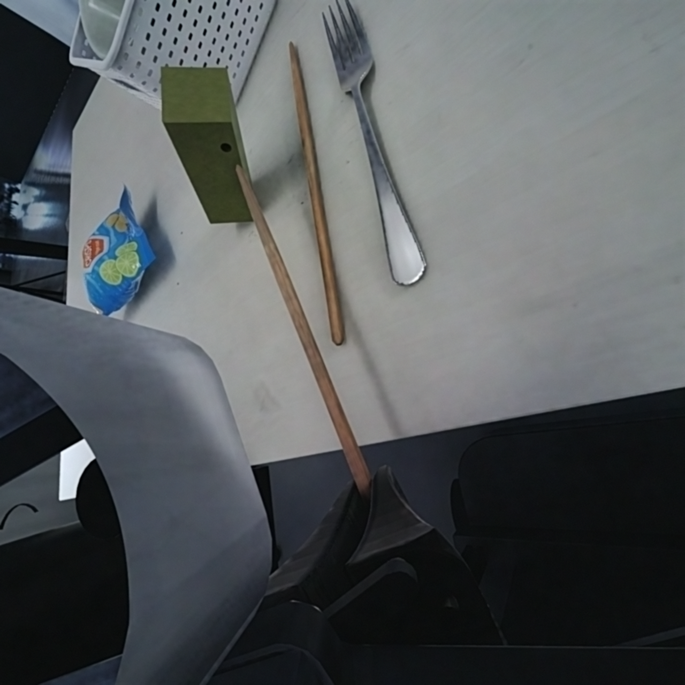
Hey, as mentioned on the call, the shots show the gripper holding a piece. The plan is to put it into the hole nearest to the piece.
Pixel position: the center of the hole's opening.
(226, 147)

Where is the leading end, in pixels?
(237, 165)

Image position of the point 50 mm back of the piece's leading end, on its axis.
(263, 229)

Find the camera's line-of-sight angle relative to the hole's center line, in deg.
43.6 degrees

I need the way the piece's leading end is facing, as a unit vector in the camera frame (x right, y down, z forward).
[-0.38, -0.87, 0.31]

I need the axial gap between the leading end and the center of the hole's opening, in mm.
9 mm

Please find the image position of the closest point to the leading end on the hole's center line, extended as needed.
(227, 160)

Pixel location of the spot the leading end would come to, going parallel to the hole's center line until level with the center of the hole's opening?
(236, 153)

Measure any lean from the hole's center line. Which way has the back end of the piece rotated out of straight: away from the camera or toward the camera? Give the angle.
Toward the camera, 9.1°

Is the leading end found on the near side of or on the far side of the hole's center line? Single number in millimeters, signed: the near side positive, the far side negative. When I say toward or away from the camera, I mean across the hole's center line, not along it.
-3

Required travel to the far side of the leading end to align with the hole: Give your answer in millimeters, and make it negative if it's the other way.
-3

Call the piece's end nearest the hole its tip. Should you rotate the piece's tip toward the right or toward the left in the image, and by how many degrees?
Toward the right, 11.7°

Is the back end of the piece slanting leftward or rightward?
It slants rightward.
